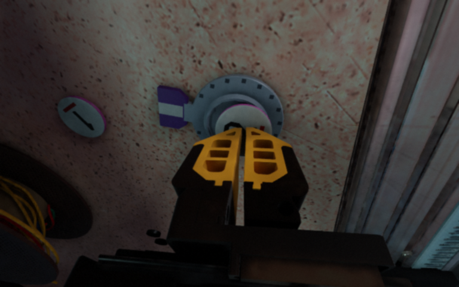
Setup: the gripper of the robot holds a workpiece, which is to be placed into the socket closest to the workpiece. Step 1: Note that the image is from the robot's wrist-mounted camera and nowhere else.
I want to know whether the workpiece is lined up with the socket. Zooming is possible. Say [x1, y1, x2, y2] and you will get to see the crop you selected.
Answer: [190, 90, 310, 210]
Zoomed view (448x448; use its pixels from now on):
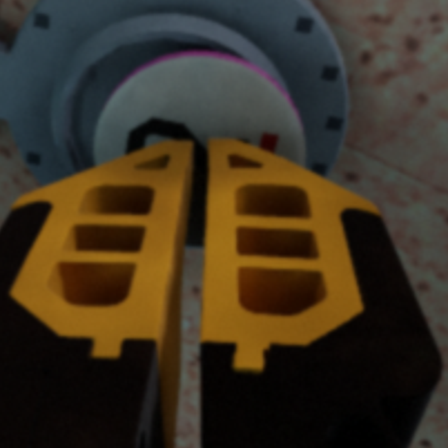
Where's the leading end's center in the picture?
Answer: (199, 150)
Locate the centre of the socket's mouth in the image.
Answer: (168, 138)
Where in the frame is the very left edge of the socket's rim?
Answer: (65, 123)
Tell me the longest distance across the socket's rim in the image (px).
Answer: 209
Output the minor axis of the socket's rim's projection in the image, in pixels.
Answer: 176
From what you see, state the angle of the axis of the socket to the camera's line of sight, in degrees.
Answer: 33
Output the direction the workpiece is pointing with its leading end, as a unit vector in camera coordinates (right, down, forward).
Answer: [0.11, -0.50, 0.86]
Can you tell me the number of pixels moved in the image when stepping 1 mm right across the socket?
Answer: 5.0
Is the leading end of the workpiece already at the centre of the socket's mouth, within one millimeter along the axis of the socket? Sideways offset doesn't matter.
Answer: no
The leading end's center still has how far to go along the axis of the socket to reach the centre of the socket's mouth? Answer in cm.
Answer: 0.68 cm
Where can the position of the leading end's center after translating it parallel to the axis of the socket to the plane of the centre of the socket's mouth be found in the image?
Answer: (201, 131)
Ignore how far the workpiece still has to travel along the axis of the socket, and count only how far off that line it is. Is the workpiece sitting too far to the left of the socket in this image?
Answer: No
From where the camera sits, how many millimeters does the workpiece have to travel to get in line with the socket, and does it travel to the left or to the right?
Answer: 6.2 mm, to the left
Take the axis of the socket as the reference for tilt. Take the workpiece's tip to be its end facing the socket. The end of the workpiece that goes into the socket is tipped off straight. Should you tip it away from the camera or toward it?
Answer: toward
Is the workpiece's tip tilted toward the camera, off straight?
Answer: No.
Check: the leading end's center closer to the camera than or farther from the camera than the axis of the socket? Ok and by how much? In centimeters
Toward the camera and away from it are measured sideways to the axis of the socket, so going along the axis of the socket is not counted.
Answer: 0.28 cm closer
